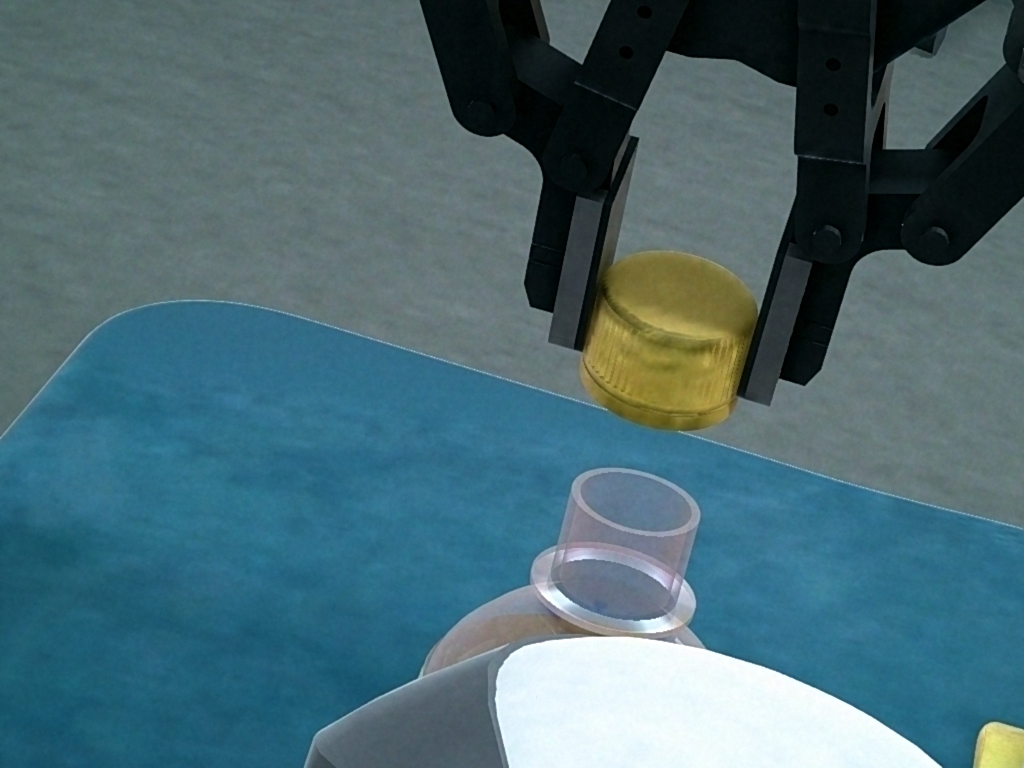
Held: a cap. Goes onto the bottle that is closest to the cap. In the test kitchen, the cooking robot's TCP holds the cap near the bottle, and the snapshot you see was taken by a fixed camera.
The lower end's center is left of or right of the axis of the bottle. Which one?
left
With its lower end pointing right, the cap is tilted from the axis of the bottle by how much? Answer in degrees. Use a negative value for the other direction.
1.2
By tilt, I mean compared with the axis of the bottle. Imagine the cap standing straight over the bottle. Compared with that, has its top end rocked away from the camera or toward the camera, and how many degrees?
Toward the camera, 9.2 degrees.
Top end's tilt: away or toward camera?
toward
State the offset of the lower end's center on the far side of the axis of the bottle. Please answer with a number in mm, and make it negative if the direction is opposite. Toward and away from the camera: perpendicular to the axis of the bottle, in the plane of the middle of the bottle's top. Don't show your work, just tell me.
2
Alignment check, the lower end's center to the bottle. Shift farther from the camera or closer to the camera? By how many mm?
closer, 2 mm
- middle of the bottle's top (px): (636, 501)
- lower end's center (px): (659, 381)
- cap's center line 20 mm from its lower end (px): (680, 294)
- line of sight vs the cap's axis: 55.0°
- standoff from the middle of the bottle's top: 25 mm
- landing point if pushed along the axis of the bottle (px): (628, 493)
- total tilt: 9.3°
